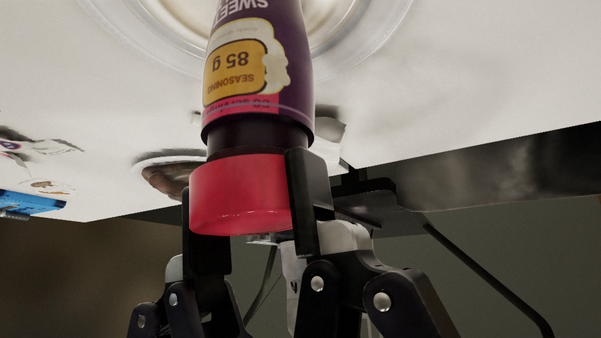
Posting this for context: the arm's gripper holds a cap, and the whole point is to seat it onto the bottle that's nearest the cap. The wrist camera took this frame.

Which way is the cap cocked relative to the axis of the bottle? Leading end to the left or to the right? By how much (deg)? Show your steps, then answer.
Leading end at (253, 176)
20 mm back along its center line: (256, 225)
If it were straight, that would be at (251, 225)
The difference has a component of 4.4 px to the right
At about 2.58 px/mm, that's 4.4 / 2.58 = 1.7 mm
Its rear end leans asin(1.7 / 20) = 5° that way, so its leading end points to the left
Answer: left, 5 deg
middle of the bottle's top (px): (258, 165)
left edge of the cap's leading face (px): (190, 180)
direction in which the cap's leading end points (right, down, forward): [-0.12, -0.94, 0.32]
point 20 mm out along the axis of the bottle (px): (257, 213)
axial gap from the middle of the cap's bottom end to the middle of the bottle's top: 4.7 mm
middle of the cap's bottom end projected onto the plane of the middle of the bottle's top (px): (253, 166)
